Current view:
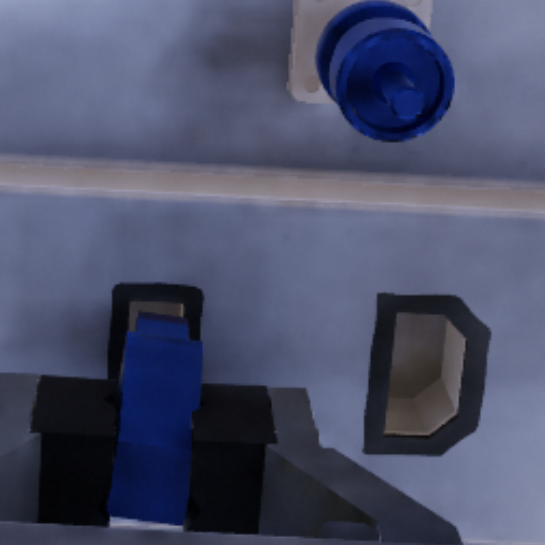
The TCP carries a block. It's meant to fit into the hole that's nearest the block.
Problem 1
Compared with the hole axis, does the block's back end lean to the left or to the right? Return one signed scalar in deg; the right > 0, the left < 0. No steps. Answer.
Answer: 0
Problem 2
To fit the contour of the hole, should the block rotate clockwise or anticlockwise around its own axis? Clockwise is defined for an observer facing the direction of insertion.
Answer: anticlockwise
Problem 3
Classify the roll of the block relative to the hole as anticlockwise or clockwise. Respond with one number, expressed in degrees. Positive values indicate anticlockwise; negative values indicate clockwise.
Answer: -6
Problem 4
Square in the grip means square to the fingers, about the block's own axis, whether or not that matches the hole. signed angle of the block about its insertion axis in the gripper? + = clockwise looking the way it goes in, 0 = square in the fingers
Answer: +5°
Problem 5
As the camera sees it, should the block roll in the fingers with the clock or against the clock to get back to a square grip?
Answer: against the clock
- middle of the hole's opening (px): (153, 367)
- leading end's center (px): (152, 377)
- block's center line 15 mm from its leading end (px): (151, 435)
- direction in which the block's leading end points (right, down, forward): [0.00, -0.25, 0.97]
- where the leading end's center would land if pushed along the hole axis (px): (152, 363)
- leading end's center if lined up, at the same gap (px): (153, 382)
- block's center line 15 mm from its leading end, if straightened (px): (151, 434)
